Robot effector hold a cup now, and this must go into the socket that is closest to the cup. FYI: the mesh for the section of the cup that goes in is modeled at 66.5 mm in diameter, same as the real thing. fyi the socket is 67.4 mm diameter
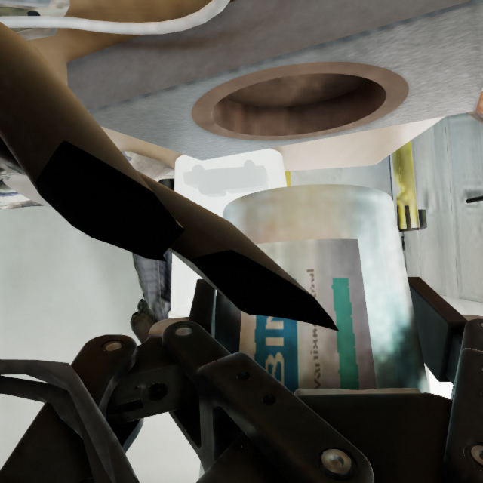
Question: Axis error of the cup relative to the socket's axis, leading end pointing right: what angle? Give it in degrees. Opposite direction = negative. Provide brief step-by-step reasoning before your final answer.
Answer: Leading end at (305, 209)
50 mm back along its center line: (311, 340)
If it were straight, that would be at (314, 337)
The difference has a component of 2.7 px left
At about 2.67 px/mm, that's 2.7 / 2.67 = 1.0 mm
Its tail end leans asin(1.0 / 50) = 1° that way, so its leading end points right
Final answer: 1
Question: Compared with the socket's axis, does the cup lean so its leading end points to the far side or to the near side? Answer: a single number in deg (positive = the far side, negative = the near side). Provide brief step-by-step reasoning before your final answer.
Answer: If it were straight, the cup would be seen about 85° from end-on
It's seen about 76° from end-on
Its tail end leans 85 - 76 = 9° to the near side, so its leading end points to the far side
Final answer: 9
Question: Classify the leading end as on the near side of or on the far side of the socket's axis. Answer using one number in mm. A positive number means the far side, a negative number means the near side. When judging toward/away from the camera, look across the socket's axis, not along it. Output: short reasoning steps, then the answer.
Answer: Leading end at (305, 209), socket at (296, 111)
Gap along the axis ≈ 39.5 mm
Pushed straight in, it lands at (298, 110)
Its miss has a component of 0.8 px to the near side
Scale that way ≈ 0.85 px/mm
Offset = 0.8 / 0.85 = 0.9 mm
Final answer: -0.9
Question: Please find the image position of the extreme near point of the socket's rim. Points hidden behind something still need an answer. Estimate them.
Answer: (293, 75)
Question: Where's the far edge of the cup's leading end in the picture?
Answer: (306, 226)
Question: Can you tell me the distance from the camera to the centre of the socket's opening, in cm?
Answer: 17.0 cm
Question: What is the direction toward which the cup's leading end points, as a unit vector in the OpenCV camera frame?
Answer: [-0.02, -0.98, 0.18]
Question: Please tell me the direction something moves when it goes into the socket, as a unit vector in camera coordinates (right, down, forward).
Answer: [-0.06, -1.00, 0.03]
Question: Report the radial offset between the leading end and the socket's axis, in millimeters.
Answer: 1.4 mm
